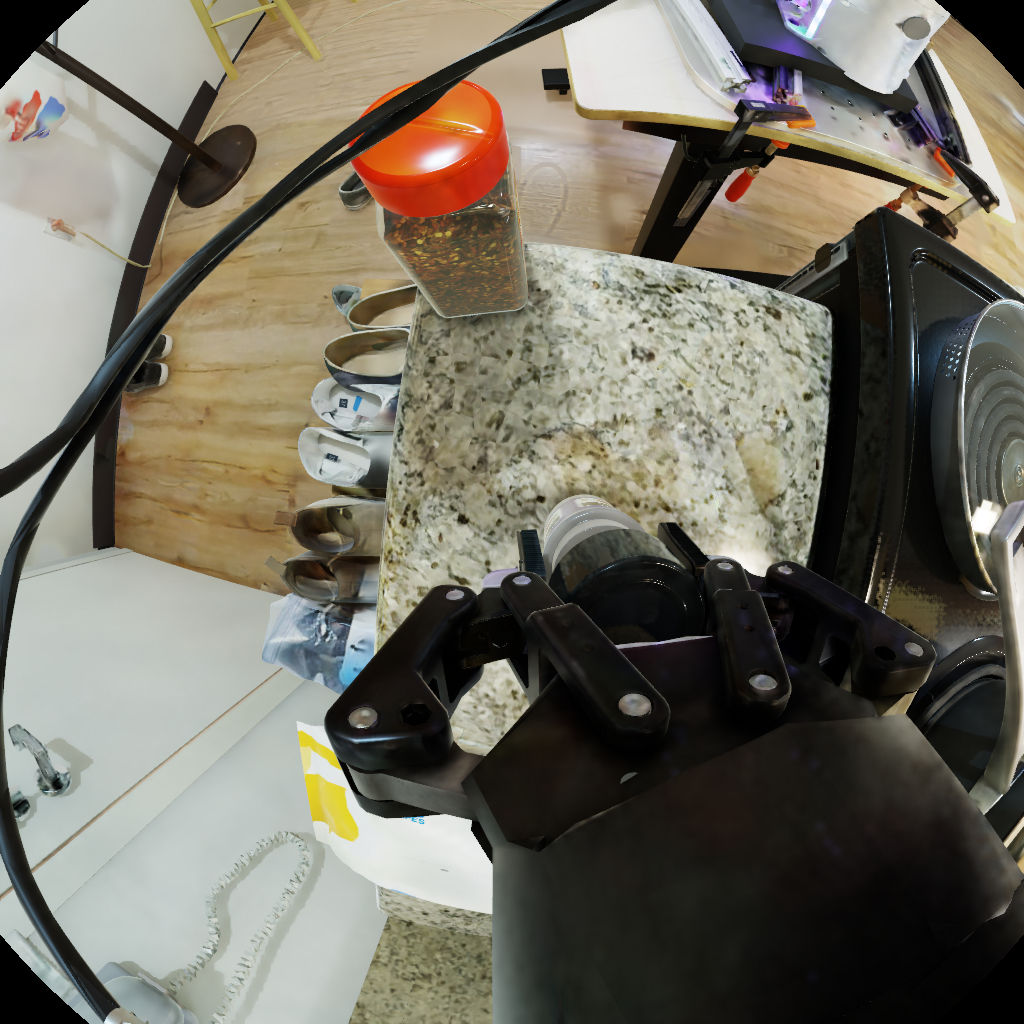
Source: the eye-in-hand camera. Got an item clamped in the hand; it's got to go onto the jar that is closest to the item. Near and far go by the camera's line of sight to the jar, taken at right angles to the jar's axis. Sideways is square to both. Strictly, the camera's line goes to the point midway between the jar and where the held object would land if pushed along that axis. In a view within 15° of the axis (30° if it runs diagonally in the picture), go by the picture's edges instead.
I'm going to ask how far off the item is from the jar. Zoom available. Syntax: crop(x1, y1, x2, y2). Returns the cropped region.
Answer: crop(520, 480, 750, 710)
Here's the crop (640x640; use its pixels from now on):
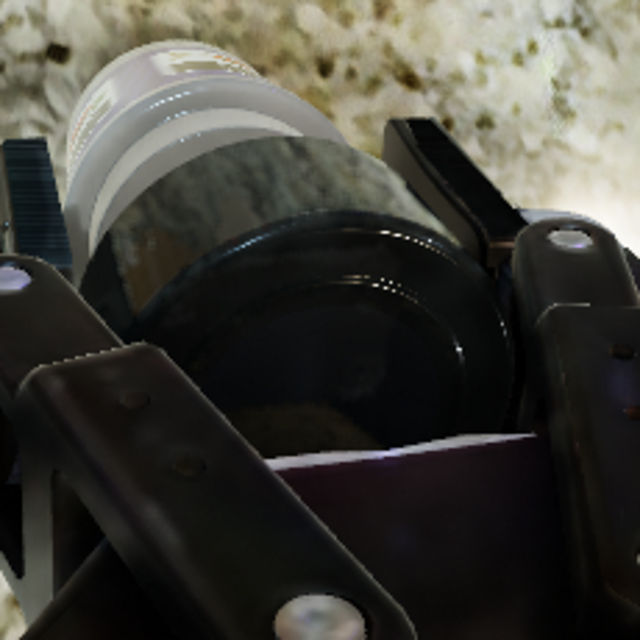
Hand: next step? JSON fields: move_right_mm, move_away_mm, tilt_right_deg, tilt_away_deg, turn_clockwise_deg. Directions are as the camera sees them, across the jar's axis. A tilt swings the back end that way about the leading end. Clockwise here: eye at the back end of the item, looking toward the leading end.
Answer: {"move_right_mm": -0.6, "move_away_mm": -0.1, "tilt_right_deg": 0, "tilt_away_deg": -14, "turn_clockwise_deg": 0}
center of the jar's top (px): (237, 271)
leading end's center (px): (266, 318)
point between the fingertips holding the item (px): (212, 190)
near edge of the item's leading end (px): (186, 160)
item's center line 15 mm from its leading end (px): (300, 385)
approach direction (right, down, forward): [0.08, -0.10, 0.99]
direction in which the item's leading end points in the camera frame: [-0.04, -0.31, 0.95]
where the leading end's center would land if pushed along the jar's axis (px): (241, 269)
